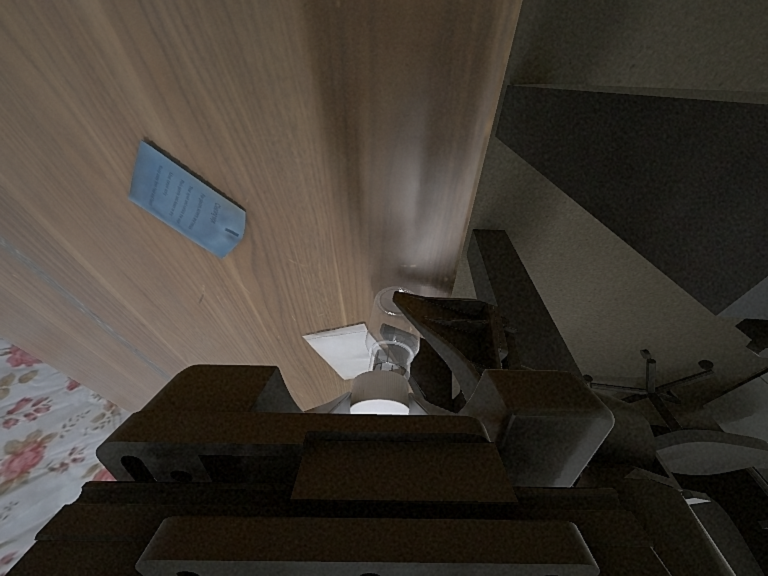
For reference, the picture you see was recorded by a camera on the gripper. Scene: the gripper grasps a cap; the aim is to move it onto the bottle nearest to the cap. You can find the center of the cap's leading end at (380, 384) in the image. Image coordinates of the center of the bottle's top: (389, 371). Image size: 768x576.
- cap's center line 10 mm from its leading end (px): (379, 399)
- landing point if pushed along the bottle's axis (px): (383, 357)
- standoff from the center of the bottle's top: 20 mm

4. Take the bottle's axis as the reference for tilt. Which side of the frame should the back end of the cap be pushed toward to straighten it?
Left

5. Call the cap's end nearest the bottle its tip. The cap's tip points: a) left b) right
a
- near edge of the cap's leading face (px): (381, 369)
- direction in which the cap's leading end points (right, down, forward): [0.01, -0.66, 0.75]

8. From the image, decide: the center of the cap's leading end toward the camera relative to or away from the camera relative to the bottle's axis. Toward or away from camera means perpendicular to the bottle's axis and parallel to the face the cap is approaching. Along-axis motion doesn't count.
toward

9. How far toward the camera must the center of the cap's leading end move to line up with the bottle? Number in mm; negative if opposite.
-17

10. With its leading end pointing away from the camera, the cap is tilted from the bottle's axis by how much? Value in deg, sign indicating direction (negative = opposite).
-0.1
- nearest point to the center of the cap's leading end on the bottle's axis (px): (385, 397)
